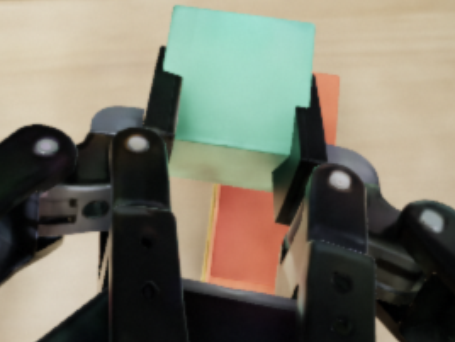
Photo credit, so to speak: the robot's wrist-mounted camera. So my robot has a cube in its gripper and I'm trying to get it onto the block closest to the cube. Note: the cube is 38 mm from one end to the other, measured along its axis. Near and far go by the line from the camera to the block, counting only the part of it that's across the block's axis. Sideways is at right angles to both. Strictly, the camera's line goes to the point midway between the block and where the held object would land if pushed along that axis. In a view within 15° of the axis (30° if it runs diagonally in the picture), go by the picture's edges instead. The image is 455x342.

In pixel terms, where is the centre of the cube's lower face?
x=219, y=126

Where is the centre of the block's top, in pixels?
x=279, y=168

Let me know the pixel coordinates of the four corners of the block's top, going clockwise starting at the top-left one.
x=237, y=60, x=341, y=74, x=328, y=296, x=208, y=275

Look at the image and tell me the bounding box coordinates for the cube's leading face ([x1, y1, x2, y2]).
[149, 63, 285, 193]

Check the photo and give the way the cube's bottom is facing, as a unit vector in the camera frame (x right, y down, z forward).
[-0.01, 0.36, 0.93]

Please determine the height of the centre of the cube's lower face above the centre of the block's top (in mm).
26.7

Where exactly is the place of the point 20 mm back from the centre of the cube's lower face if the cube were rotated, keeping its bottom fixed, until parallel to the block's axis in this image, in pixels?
x=225, y=98

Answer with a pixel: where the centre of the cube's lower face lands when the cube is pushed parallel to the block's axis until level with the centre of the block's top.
x=213, y=156

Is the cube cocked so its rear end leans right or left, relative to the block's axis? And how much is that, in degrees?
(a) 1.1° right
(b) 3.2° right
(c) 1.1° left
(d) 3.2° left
b

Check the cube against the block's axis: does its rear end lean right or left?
right

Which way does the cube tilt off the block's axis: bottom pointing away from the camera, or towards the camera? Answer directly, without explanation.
away

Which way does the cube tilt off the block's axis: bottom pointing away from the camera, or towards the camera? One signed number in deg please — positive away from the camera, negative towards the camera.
3.5

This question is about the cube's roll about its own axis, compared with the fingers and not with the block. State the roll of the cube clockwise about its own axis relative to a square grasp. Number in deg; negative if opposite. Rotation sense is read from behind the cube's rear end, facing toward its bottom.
-1.1
